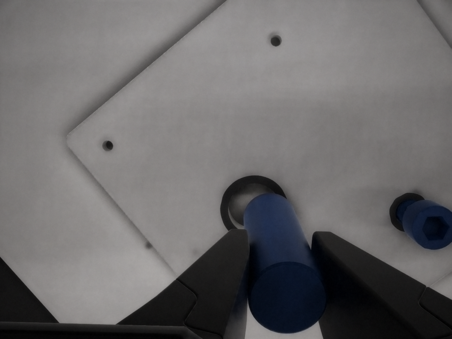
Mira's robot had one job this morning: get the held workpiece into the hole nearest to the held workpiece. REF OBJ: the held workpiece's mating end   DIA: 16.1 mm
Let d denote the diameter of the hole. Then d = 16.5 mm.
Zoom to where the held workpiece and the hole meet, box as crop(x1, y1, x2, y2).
crop(160, 140, 350, 330)
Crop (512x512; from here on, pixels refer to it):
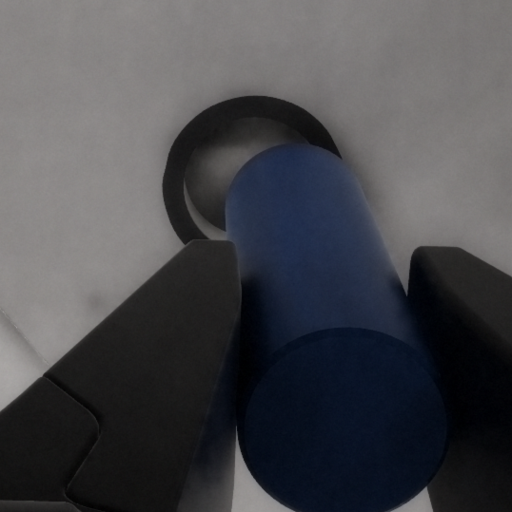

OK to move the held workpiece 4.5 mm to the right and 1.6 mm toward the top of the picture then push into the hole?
Not yet. That move goes the wrong way. Tilt the held workpiece's back end 4.7° toward the top of the picture, pivoting on its leading end. Move the held workpiece 4.5 mm to the left and 1.6 mm toward the top of the picture. Then slide it straight in.

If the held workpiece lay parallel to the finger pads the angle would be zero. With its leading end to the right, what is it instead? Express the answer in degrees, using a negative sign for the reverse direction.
-0.3
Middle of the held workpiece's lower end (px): (294, 208)
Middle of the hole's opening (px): (253, 186)
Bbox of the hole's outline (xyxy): [183, 117, 323, 254]
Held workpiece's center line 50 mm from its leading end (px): (350, 426)
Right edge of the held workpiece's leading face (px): (363, 208)
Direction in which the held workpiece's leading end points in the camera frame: [0.01, -0.22, 0.98]
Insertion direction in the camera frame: [0.02, -0.14, 0.99]
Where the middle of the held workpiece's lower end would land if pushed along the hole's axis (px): (291, 200)
